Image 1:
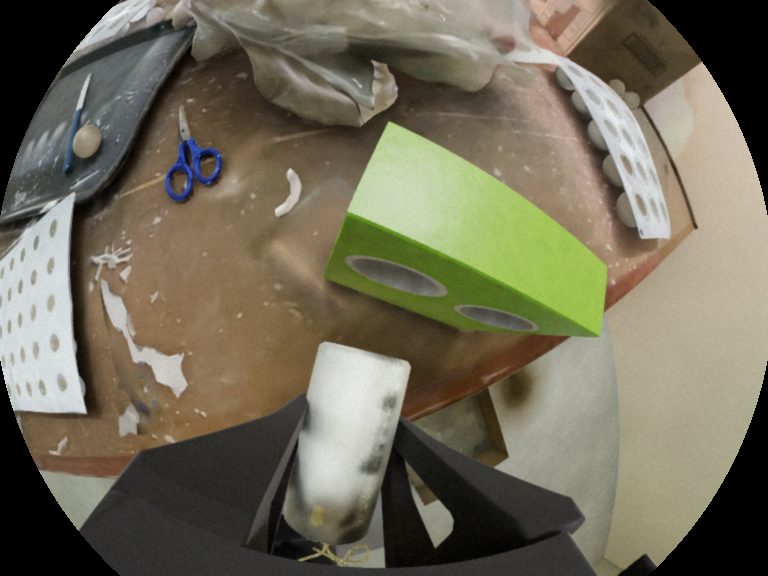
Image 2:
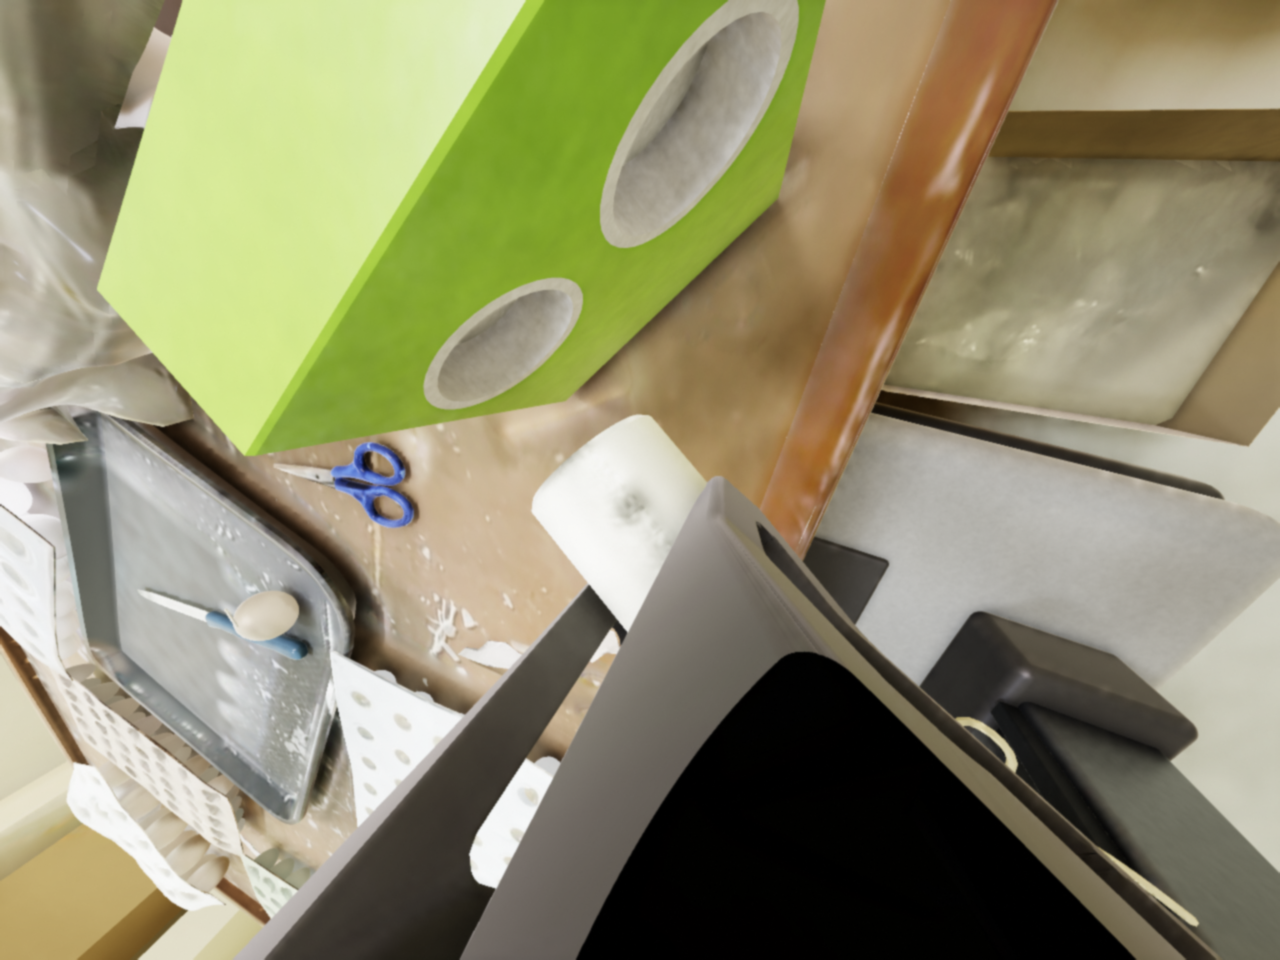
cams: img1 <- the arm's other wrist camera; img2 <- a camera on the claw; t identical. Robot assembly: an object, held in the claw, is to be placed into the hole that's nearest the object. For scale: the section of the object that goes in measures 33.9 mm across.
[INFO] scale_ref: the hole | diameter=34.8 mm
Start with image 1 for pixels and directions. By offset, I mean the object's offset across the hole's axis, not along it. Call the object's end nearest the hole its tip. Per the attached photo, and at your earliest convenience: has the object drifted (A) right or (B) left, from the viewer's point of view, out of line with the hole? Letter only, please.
B
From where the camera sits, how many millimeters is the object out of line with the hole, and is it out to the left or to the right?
2 mm, to the left
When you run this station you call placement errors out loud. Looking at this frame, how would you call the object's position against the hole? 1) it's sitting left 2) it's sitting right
1
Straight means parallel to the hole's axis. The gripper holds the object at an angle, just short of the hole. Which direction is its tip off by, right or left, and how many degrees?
Left, 5 degrees
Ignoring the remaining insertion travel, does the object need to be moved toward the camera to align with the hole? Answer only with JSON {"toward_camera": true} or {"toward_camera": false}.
{"toward_camera": false}
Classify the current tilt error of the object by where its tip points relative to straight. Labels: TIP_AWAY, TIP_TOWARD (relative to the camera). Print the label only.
TIP_AWAY
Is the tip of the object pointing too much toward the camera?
No
